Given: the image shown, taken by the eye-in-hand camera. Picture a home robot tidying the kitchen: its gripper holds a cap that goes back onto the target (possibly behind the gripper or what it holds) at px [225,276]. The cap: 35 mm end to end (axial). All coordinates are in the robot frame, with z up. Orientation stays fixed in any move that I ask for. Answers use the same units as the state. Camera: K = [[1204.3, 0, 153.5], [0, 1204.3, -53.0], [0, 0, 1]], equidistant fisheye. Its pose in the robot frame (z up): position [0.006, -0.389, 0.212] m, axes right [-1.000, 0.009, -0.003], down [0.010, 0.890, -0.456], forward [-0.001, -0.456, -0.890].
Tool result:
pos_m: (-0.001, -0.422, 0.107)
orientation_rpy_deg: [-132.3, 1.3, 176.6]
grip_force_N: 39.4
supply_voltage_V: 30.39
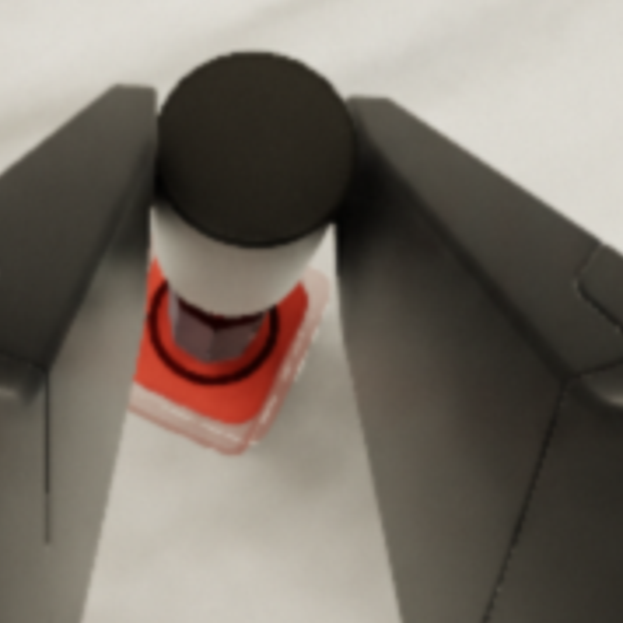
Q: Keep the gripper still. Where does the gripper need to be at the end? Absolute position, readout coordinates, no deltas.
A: (-0.001, -0.422, 0.107)
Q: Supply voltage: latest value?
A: 30.39 V
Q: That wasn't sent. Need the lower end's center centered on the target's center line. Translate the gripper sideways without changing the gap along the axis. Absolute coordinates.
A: (-0.001, -0.420, 0.107)
